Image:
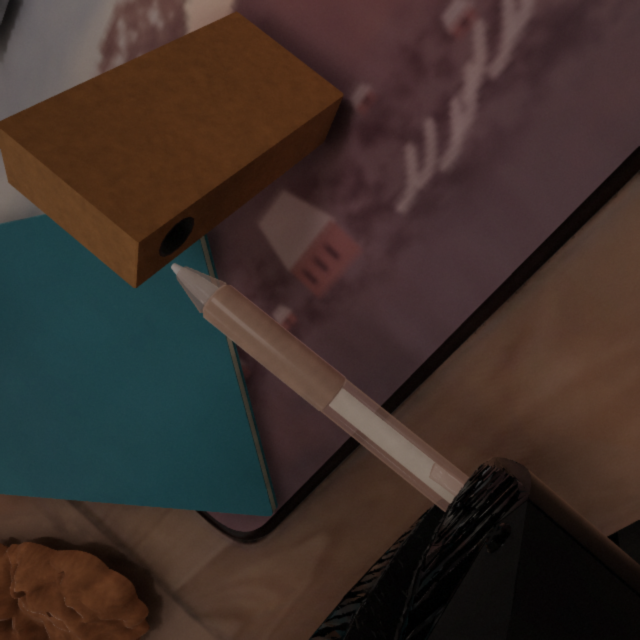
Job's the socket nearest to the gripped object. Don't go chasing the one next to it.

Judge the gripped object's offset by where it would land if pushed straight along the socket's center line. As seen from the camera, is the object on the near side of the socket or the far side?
near
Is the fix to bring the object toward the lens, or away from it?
Away from the lens, 7.3 mm.
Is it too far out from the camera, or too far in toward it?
Too far in toward the camera, 7.3 mm.
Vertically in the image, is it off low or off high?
Low
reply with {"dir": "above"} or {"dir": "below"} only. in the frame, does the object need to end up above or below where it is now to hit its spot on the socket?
{"dir": "above"}
